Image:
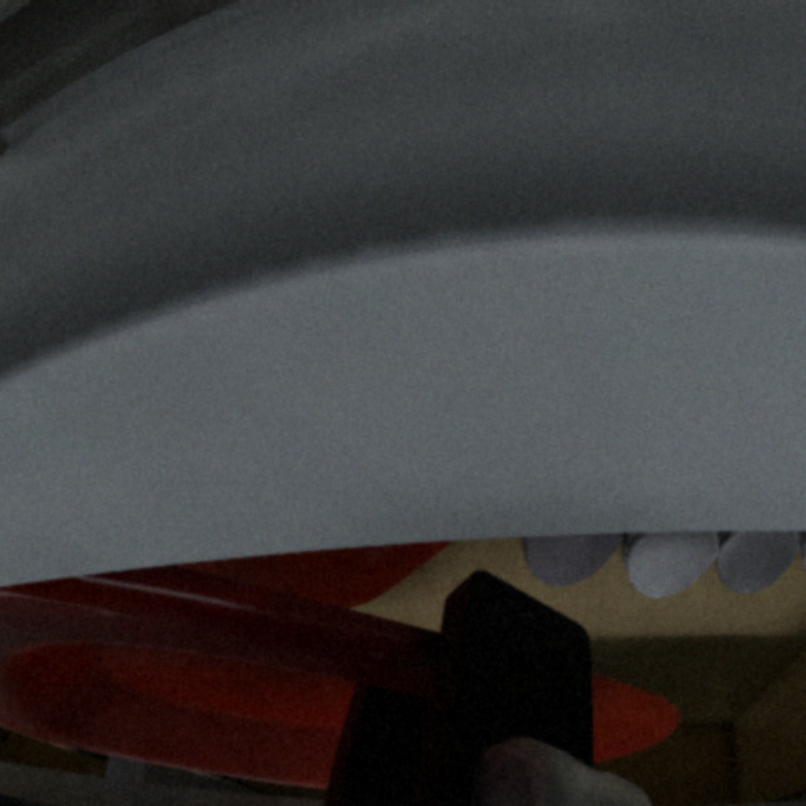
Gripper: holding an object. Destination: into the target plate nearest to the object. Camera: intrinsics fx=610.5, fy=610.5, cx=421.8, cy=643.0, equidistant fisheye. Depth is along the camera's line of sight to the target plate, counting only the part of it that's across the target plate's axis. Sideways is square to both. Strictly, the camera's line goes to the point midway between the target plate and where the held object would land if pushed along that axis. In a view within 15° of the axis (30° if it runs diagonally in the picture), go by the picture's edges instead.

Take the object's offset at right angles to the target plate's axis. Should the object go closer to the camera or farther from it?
Farther
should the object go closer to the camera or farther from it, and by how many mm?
farther from the camera, 42.9 mm
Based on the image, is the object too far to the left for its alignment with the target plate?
No
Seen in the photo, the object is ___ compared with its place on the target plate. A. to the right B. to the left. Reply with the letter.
A
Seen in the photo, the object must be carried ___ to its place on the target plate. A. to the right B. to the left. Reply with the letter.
B
